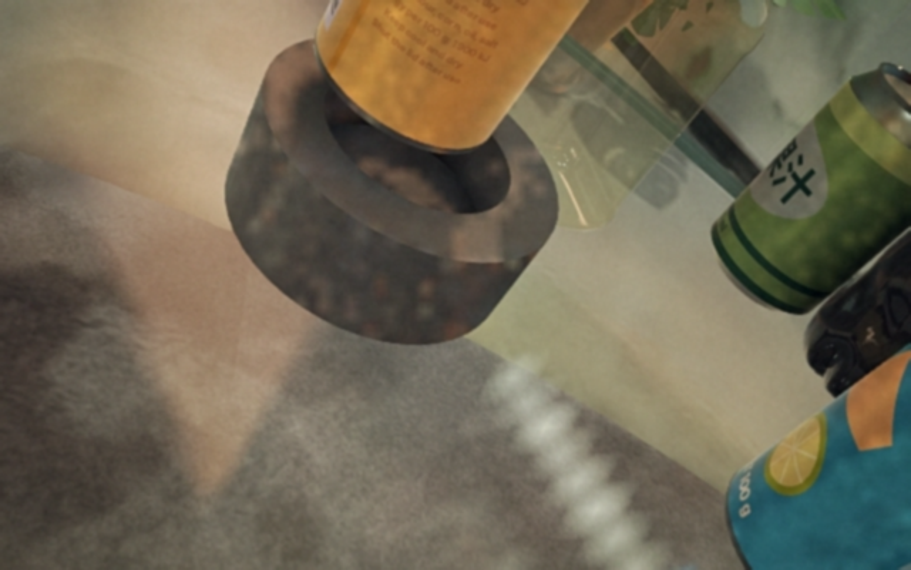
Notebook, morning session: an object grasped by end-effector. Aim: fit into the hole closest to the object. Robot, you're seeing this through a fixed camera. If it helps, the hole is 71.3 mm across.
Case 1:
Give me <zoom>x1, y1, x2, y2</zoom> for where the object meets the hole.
<zoom>160, 0, 630, 470</zoom>
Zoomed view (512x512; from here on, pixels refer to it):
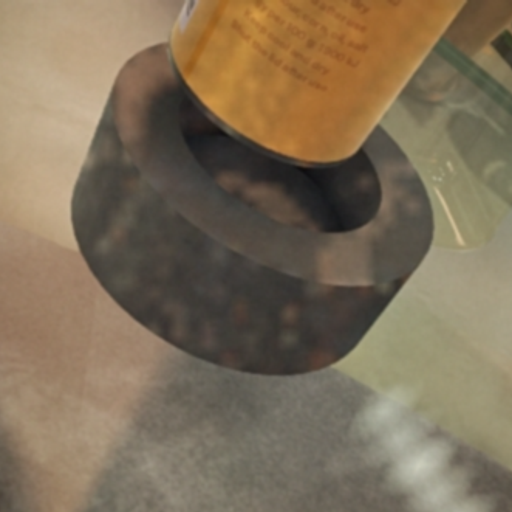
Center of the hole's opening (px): (284,151)
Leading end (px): (267,89)
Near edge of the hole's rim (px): (255,210)
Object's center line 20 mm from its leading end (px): (298,39)
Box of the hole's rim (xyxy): [179, 78, 381, 232]
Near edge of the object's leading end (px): (237,141)
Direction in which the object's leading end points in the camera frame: [-0.50, 0.60, 0.63]
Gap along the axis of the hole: 13 mm
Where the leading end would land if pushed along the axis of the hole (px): (251,121)
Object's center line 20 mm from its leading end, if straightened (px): (295,36)
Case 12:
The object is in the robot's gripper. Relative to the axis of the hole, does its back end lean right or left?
Right
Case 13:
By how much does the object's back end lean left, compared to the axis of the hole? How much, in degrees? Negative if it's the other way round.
-3
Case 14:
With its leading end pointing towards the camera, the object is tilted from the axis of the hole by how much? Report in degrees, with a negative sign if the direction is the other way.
-1
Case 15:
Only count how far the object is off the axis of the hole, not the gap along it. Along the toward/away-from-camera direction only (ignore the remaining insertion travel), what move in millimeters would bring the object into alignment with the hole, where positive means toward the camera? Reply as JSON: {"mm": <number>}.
{"mm": 6}
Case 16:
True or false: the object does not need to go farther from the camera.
True
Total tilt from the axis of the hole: 3 degrees
